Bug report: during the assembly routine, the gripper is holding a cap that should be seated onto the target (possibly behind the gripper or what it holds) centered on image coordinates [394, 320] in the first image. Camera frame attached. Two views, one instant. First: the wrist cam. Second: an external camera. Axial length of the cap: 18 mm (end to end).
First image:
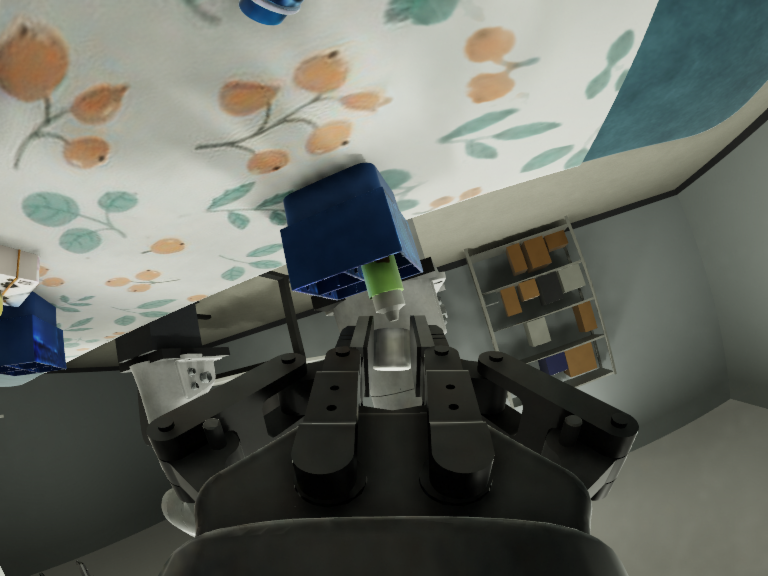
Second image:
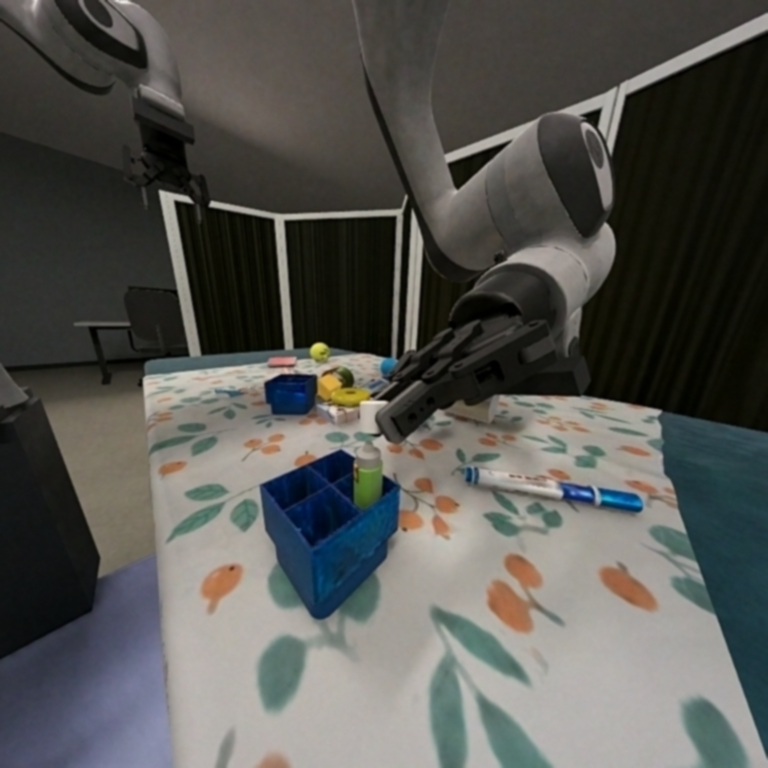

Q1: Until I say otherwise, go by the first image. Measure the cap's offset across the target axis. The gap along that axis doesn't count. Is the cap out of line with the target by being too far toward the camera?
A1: Yes
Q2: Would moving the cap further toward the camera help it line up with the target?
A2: No
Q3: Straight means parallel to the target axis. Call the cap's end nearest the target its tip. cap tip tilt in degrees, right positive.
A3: 15
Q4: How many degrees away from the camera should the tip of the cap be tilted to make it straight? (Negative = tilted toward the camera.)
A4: -8°
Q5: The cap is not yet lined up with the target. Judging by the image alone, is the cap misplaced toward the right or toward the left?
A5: Toward the left
